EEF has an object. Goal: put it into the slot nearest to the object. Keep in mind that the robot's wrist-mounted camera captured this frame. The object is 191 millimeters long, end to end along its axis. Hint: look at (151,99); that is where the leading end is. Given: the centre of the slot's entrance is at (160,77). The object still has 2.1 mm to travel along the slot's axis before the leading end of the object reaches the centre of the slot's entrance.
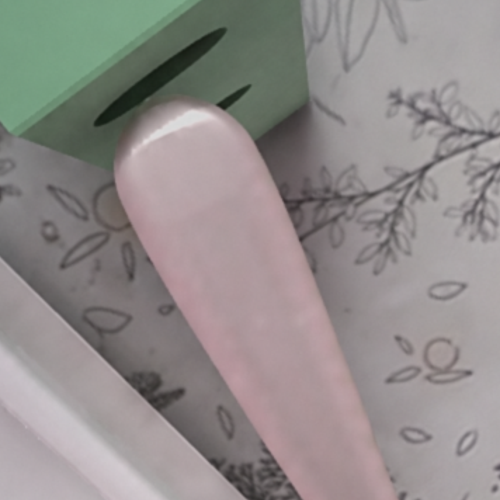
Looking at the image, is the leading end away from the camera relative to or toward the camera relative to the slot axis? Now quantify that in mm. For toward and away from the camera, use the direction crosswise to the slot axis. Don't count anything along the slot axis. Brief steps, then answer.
Leading end at (151,99), slot at (160,77)
Gap along the axis ≈ 2.1 mm
Pushed straight in, it lands at (137,81)
Its miss has a component of 9.3 px toward the camera
Scale that way ≈ 3.0 px/mm
Offset = 9.3 / 3.0 = 3.1 mm
Answer: toward, 3.1 mm
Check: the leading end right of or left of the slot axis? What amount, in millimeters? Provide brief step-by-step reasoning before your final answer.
Leading end at (151,99), slot at (160,77)
Gap along the axis ≈ 2.1 mm
Pushed straight in, it lands at (137,81)
Its miss has a component of 20.4 px left
Scale that way ≈ 9.3 px/mm
Offset = 20.4 / 9.3 = 2.2 mm
Answer: left, 2.2 mm
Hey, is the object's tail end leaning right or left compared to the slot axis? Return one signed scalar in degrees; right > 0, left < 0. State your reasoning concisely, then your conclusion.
Leading end at (151,99)
30 mm back along its center line: (282,354)
If it were straight, that would be at (322,331)
The difference has a component of 46.6 px left
At about 8.44 px/mm, that's 46.6 / 8.44 = 5.5 mm
Its tail end leans asin(5.5 / 30) = 11° that way, so its leading end points right
Answer: -11
